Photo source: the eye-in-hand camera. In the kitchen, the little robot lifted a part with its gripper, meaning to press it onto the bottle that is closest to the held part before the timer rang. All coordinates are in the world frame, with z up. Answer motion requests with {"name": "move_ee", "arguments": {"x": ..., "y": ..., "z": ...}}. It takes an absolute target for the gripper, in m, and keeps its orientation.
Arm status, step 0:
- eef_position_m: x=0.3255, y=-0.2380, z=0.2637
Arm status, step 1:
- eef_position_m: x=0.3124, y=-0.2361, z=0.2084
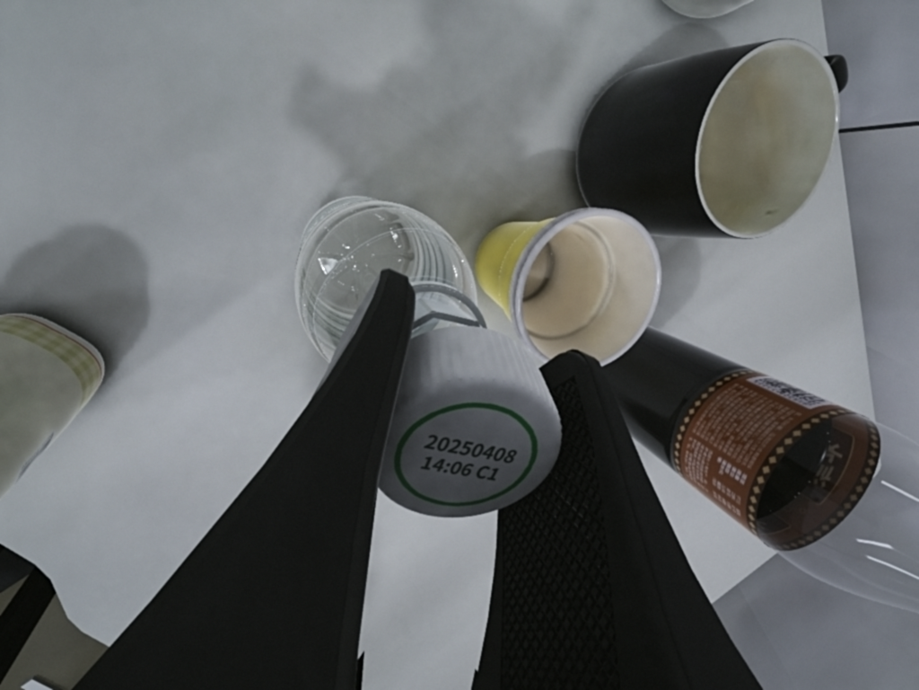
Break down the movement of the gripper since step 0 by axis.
x=-0.0131, y=0.0019, z=-0.0553
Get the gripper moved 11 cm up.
{"name": "move_ee", "arguments": {"x": 0.3124, "y": -0.2361, "z": 0.3184}}
